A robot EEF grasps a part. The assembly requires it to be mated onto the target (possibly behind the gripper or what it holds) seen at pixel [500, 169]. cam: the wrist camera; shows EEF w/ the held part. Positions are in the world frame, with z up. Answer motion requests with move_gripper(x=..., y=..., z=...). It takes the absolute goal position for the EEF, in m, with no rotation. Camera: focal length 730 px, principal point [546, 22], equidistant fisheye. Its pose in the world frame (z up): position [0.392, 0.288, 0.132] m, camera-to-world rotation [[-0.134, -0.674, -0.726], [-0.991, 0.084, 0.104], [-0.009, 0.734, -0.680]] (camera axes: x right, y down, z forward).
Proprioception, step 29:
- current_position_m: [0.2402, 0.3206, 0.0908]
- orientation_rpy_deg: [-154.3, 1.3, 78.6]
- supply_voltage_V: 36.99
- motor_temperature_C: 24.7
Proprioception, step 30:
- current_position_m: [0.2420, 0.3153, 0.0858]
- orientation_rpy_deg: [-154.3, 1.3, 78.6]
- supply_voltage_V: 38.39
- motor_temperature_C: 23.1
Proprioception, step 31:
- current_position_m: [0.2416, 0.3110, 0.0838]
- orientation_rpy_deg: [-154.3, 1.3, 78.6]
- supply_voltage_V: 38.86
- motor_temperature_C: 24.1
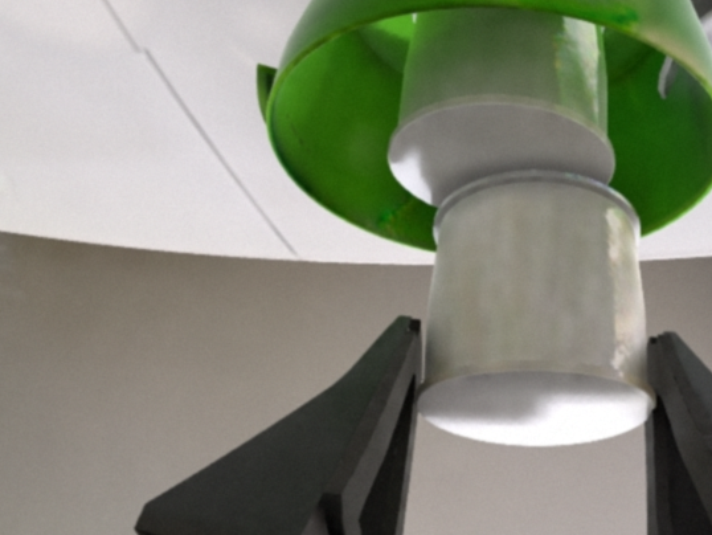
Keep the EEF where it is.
move_gripper(x=0.2416, y=0.3110, z=0.0838)
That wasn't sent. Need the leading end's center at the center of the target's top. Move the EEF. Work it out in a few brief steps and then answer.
Now at [0.2416, 0.3110, 0.0838]
Move by [0.0226, 0.0047, -0.0039]
x: 0.2416 + 0.0226 = 0.2642
y: 0.3110 + 0.0047 = 0.3157
z: 0.0838 - 0.0039 = 0.0799
So: move_gripper(x=0.2642, y=0.3157, z=0.0799)
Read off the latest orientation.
[-154.3, 1.3, 78.6]
